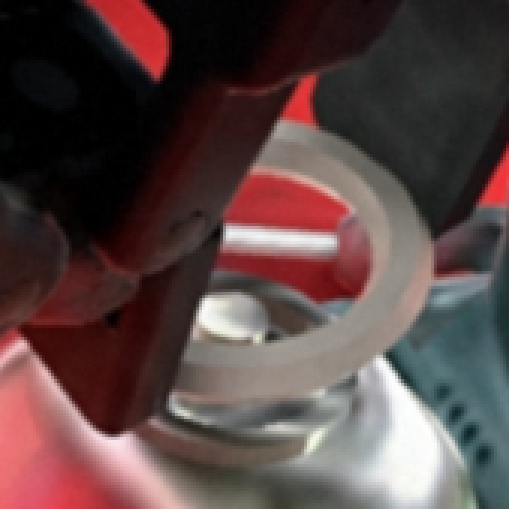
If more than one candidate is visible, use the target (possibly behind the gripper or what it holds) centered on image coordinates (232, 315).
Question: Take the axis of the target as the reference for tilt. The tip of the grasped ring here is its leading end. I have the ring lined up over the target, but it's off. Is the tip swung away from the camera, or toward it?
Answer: Away from the camera.
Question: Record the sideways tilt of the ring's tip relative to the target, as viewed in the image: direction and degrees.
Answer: Right, 6.6°
